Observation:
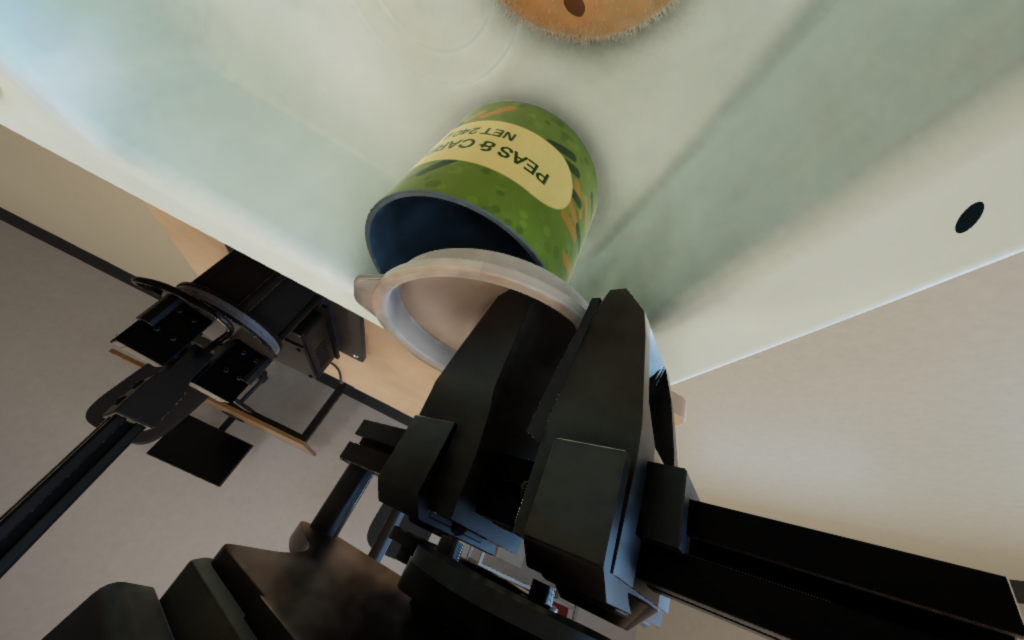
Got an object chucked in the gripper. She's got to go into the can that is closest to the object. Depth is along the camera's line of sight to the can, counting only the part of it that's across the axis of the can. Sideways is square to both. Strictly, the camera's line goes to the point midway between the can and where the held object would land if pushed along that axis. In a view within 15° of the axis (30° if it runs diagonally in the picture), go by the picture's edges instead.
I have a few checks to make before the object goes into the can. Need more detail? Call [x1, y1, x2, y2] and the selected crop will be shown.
[170, 30, 750, 610]
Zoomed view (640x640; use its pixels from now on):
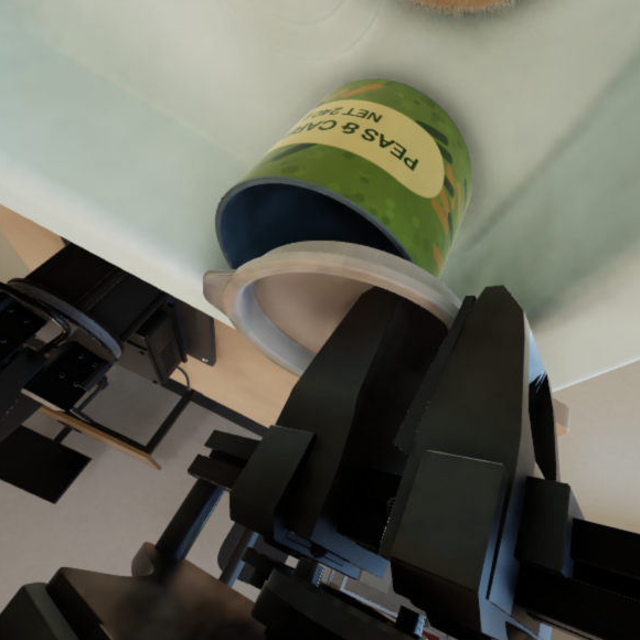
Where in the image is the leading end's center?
(359, 319)
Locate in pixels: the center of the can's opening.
(317, 281)
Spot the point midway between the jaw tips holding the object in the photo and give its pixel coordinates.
(457, 317)
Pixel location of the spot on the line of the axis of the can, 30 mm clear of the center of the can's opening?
(260, 369)
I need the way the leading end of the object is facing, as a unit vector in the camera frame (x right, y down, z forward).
[0.23, -0.82, 0.53]
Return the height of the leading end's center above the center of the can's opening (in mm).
7.0 mm
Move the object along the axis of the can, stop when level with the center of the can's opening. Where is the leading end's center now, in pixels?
(369, 300)
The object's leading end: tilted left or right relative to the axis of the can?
Left
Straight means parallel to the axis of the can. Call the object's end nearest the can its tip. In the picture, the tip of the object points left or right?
left
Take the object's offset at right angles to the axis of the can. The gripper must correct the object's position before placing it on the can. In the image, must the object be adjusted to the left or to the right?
To the left
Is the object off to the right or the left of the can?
It's off to the right.
